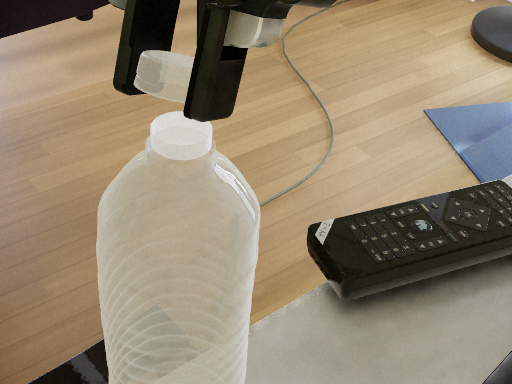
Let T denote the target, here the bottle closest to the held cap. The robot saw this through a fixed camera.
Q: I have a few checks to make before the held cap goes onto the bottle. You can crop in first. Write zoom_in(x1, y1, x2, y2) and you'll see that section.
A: zoom_in(100, 20, 240, 160)
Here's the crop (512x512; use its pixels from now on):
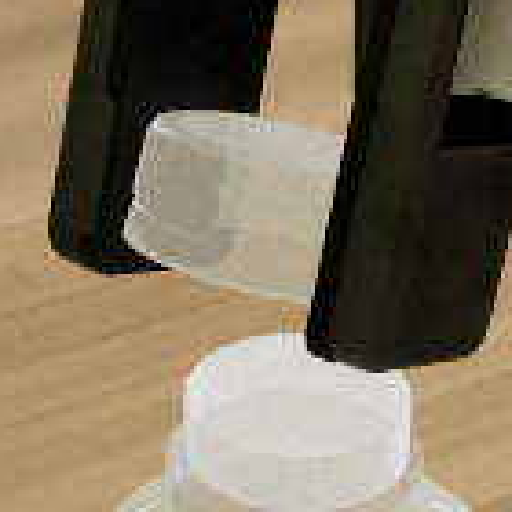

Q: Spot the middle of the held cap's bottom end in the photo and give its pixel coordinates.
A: [270, 264]

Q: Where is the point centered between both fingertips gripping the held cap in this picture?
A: [259, 305]

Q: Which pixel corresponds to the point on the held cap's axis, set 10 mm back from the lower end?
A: [291, 160]

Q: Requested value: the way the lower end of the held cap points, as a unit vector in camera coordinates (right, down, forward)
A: [-0.23, 0.92, 0.31]

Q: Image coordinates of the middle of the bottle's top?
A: [298, 393]

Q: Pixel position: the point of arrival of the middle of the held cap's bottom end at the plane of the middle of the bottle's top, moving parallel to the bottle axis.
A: [269, 379]

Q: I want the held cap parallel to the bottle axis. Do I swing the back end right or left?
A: left

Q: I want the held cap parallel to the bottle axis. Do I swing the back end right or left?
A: left

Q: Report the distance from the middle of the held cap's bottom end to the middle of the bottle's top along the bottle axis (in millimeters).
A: 12.8

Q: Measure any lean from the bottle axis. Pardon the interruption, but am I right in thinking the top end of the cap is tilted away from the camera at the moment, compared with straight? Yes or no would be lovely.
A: Yes

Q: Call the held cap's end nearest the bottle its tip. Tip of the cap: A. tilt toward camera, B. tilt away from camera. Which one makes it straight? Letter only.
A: B

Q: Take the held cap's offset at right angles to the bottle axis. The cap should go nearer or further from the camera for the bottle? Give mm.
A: Nearer, 2.3 mm.
